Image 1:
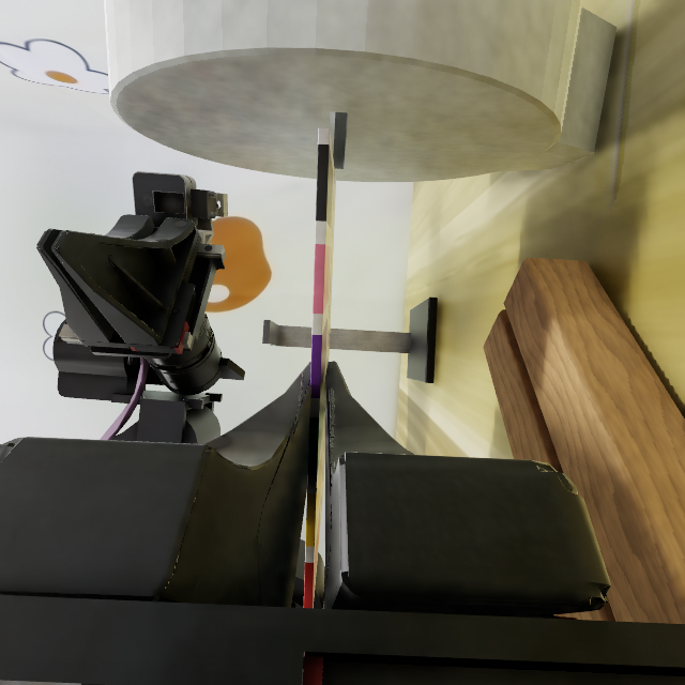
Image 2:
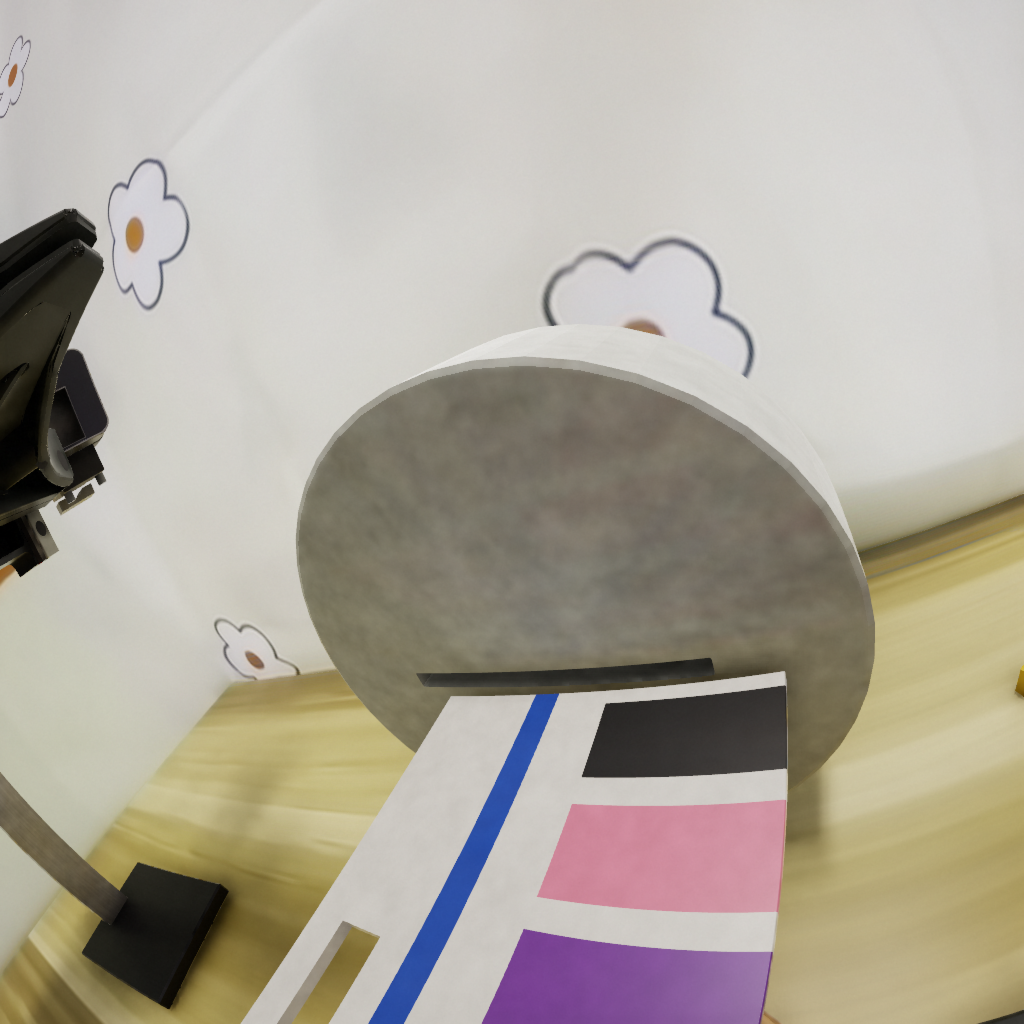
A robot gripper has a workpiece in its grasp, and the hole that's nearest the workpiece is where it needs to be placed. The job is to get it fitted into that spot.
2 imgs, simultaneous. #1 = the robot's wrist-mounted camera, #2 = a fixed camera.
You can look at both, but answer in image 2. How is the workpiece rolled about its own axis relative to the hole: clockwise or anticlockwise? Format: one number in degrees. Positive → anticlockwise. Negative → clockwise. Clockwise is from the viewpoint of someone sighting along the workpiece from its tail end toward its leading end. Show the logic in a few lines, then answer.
Across its leading end, its midline runs from (454, 699) to (784, 675)
Matched to the hole, that would run from (452, 697) to (784, 678)
So it's rolled about 1° anticlockwise
Answer: 1
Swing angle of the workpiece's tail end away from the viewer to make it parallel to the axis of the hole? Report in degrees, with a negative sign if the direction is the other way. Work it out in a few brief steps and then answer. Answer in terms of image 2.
If it were straight, the workpiece would be seen about 50° from end-on
It's seen about 50° from end-on
Its tail end leans 50 - 50 = 0°
Answer: 0
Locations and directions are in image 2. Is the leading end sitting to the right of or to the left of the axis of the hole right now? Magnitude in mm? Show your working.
Leading end at (599, 695), hole at (546, 678)
Gap along the axis ≈ 9.0 mm
Pushed straight in, it lands at (608, 667)
Its miss has a component of 53.8 px to the right
Scale that way ≈ 4.18 px/mm
Offset = 53.8 / 4.18 = 12.9 mm
Answer: right, 12.9 mm
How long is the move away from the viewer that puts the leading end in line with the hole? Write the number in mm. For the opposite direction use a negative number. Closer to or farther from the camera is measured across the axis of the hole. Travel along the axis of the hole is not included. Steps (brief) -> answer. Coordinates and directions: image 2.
Image 2: leading end at (599, 695), hole at (546, 678)
Image 1: leading end at (329, 162), hole at (338, 147)
Let g be the gap along the axis, d the offset away from image 2's camera, and s the offset to the right in image 2
s ≈ 12.9 mm
In image 2 it looks -1.3 mm out along the axis: 0.77 g + 0.64 d - 0.04 s = -1.3
In image 1 it looks -2.8 mm across the axis (right is positive): 0.83 d + 0.55 s = -2.8
Solving: g = 8.9 mm, d = -11.9 mm
Answer: 11.9
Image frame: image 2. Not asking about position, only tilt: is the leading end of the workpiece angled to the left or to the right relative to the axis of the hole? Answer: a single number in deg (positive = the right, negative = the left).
-1
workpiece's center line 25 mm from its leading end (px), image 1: (326, 235)
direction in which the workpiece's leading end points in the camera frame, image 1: [0.05, -0.98, -0.21]
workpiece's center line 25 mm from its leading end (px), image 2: (566, 789)
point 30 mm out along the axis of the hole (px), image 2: (499, 774)
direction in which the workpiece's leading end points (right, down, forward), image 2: [0.35, -0.48, 0.81]
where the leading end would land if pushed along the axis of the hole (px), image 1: (331, 134)
